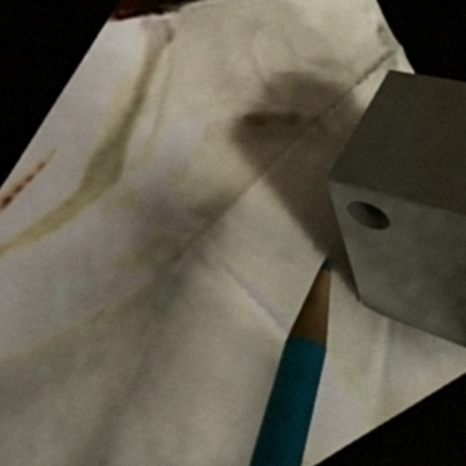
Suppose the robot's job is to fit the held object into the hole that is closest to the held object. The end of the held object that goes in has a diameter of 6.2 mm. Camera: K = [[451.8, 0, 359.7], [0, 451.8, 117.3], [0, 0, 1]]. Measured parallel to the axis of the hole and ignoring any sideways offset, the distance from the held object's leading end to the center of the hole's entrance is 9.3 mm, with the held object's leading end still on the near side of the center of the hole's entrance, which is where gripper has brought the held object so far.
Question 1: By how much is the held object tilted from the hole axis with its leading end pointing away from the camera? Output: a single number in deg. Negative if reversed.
11

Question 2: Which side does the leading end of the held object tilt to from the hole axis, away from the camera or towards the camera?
away

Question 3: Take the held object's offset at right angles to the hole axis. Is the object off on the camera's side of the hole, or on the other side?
the other side

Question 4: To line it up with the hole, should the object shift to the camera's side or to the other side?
the camera's side

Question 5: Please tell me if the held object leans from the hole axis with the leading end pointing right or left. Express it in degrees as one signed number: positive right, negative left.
-11

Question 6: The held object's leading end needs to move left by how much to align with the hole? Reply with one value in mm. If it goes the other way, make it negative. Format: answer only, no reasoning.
-4.0
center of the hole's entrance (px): [368, 215]
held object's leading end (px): [331, 247]
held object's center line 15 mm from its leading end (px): [312, 319]
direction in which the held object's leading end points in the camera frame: [0.17, -0.63, 0.76]
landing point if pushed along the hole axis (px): [350, 210]
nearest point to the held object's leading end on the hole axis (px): [350, 254]
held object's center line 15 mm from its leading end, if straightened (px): [295, 318]
